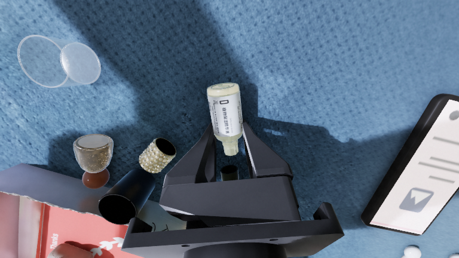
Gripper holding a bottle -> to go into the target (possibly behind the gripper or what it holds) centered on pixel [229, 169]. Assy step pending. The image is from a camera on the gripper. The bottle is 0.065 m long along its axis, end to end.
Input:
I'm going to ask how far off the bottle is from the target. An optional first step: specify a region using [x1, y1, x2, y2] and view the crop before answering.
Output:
[170, 80, 270, 180]
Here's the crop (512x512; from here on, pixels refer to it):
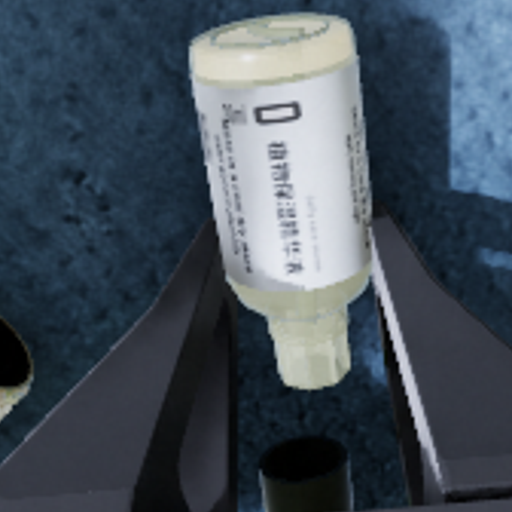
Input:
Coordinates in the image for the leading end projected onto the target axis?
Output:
(290, 369)
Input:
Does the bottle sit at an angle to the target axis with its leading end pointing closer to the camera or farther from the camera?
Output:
farther
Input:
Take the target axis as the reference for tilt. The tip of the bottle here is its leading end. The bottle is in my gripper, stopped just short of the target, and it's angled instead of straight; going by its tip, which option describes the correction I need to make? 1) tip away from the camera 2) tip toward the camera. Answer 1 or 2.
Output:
2
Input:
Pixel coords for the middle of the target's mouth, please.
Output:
(302, 458)
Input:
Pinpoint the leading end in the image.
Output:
(314, 369)
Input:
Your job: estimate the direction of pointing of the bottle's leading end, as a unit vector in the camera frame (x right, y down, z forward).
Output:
[0.12, 0.90, 0.42]
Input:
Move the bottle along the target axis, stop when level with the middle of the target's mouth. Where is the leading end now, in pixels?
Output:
(326, 459)
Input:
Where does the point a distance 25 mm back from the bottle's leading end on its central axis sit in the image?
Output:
(298, 251)
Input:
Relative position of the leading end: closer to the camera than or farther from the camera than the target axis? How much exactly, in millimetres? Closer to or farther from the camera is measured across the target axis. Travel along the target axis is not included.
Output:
2 mm closer
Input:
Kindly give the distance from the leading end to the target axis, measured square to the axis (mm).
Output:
5
